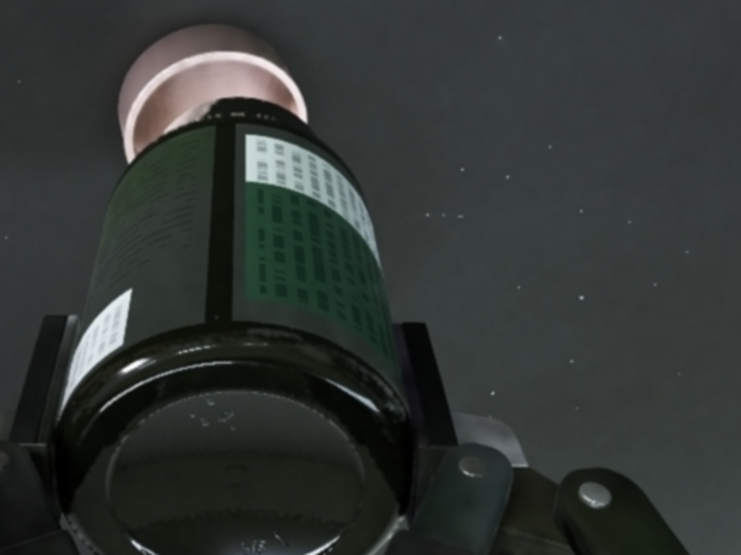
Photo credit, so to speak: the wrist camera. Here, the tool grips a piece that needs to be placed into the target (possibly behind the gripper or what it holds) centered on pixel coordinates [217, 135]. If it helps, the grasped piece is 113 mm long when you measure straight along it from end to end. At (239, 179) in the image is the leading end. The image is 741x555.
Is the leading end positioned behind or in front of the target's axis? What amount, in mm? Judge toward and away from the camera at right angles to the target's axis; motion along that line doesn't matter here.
In front, 3.4 mm
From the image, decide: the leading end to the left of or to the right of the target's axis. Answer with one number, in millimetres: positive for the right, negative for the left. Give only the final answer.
1.4
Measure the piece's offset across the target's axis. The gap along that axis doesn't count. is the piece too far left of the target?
no
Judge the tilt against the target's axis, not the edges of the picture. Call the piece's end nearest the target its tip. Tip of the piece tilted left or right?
Right
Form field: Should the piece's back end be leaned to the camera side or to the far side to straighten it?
The back end should be leaned 10° to the far side.
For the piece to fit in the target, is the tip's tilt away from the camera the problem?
Yes
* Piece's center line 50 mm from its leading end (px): (238, 285)
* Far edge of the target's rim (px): (240, 198)
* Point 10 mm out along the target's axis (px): (224, 154)
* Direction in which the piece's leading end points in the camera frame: [-0.03, -0.52, 0.85]
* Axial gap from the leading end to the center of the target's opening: 27.9 mm
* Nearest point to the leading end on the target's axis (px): (237, 191)
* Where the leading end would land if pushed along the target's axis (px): (218, 124)
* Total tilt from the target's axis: 14°
